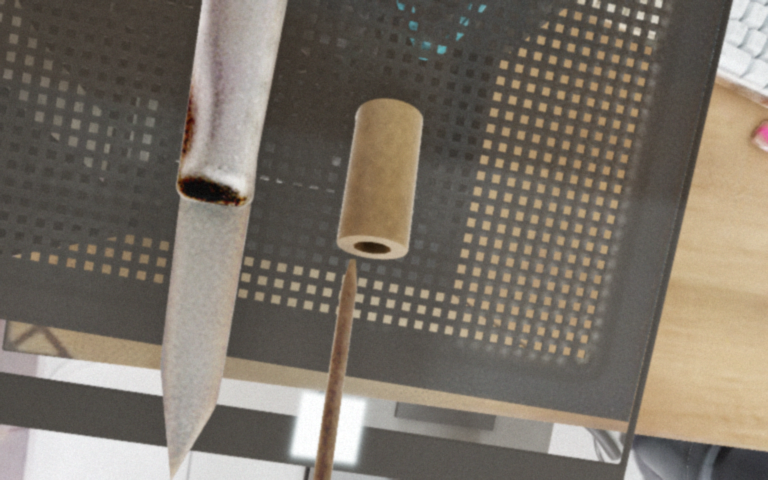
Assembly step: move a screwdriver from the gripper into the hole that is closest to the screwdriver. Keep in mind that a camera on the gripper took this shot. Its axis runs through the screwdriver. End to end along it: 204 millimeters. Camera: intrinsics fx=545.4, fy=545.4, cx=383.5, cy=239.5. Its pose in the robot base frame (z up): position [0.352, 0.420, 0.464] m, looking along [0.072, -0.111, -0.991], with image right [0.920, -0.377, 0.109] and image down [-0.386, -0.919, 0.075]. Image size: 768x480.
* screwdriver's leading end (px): [353, 260]
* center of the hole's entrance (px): [372, 248]
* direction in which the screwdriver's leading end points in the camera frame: [0.11, -0.89, 0.44]
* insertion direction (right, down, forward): [0.12, -0.94, 0.33]
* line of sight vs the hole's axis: 72°
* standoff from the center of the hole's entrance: 2.1 mm
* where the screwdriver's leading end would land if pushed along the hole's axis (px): [354, 252]
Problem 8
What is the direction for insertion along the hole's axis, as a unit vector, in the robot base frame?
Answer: [0.50, 0.78, -0.38]
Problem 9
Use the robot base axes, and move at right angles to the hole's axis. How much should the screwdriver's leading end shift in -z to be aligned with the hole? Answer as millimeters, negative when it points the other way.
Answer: -6.3
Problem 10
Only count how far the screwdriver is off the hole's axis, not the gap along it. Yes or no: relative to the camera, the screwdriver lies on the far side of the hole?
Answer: Yes
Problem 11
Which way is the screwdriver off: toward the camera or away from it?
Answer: Away from the camera, 6.5 mm.
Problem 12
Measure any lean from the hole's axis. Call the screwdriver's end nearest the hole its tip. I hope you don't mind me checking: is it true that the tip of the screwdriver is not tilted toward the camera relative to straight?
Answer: Yes
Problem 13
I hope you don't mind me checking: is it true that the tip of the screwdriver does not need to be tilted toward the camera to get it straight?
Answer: No
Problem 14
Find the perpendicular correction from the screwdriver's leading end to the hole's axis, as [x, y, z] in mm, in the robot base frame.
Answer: [4.8, 0.0, 6.3]
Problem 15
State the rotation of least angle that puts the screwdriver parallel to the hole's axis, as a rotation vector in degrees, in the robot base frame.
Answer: [6, -4, 1]
